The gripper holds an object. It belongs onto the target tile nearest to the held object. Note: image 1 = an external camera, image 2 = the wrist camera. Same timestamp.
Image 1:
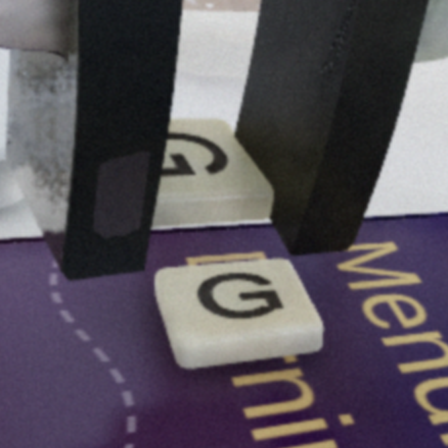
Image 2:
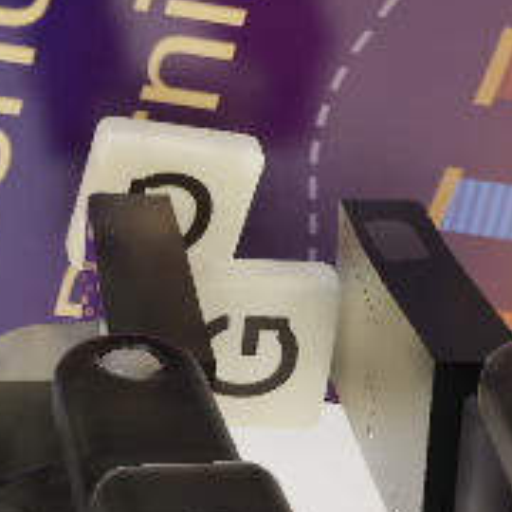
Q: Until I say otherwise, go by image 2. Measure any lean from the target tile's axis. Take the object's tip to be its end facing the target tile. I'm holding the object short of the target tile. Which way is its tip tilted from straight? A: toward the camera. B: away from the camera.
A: B
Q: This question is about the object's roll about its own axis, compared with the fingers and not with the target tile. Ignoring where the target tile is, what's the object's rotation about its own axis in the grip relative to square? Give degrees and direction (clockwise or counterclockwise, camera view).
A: 2° clockwise
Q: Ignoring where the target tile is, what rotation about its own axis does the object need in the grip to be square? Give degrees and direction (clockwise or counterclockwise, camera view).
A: 2° counterclockwise
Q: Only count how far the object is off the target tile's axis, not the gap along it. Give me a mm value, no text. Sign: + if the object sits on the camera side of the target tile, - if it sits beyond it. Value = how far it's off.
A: -7.1
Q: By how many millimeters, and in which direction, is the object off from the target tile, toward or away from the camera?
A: 7.1 mm away from the camera
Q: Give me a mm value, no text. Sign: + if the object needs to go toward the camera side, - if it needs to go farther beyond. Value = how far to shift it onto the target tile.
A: 7.1
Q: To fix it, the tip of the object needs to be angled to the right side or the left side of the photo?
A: It needs to be angled to the left side.
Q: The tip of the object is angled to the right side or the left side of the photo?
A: It is angled to the right side.
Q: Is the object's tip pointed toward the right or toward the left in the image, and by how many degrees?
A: Toward the right, 2°
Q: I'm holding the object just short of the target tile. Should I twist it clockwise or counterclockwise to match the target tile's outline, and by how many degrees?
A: Clockwise, 8 degrees.
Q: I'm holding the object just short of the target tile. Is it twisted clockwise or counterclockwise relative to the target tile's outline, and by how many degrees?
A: Counterclockwise, 8 degrees.
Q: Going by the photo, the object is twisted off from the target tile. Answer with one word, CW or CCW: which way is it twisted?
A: CCW
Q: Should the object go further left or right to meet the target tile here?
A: left
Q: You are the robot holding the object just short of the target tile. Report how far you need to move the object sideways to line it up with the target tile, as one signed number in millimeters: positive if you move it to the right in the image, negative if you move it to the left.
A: -3.9 mm
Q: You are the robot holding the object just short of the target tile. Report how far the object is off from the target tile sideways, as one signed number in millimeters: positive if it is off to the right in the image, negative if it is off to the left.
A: +3.9 mm
